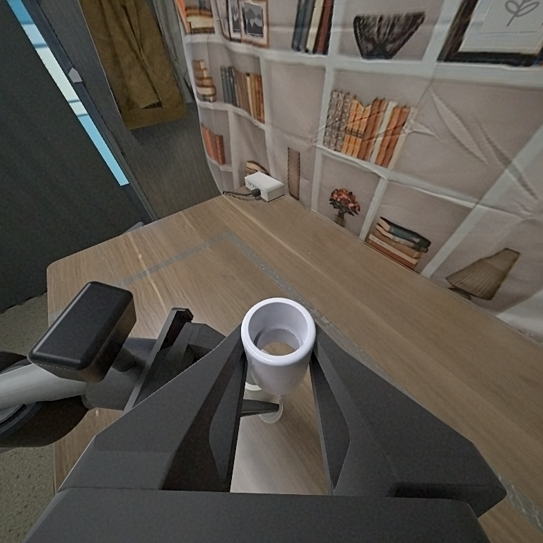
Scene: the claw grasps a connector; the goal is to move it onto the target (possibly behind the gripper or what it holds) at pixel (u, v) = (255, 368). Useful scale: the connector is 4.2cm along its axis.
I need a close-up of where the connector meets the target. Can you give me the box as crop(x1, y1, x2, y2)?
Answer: crop(210, 280, 350, 420)
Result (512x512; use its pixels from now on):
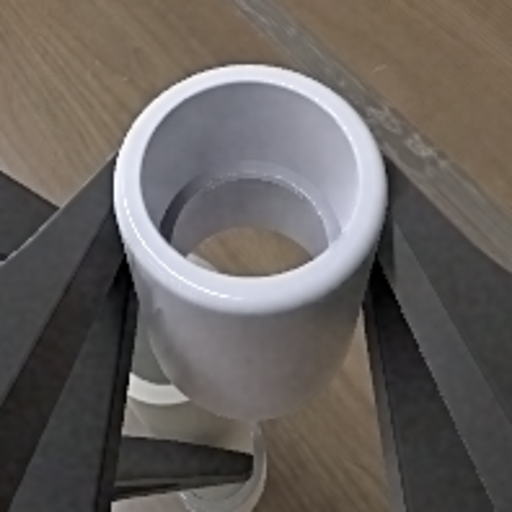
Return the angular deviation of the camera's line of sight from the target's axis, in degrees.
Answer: 17
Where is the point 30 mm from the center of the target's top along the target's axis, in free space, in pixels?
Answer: (146, 265)
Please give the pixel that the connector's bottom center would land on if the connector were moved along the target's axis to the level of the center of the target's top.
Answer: (252, 334)
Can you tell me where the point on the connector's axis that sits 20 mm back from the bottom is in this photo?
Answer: (249, 250)
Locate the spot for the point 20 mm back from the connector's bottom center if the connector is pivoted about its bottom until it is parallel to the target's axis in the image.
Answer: (246, 261)
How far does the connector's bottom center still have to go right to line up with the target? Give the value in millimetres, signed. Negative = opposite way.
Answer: -14.2
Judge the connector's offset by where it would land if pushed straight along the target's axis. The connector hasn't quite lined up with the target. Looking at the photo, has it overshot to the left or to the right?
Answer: It has overshot to the right.
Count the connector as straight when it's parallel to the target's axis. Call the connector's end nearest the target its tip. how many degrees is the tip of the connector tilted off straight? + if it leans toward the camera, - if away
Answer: +4°
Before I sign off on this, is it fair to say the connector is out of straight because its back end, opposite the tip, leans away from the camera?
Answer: Yes
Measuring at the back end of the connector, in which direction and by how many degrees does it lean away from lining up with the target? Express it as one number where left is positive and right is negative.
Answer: -3°
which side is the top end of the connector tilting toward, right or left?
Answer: right
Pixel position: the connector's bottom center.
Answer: (250, 305)
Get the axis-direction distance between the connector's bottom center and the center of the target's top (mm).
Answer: 16.6
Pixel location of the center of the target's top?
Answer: (167, 323)
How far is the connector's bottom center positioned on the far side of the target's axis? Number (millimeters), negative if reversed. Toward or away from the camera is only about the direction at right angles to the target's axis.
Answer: -5.8
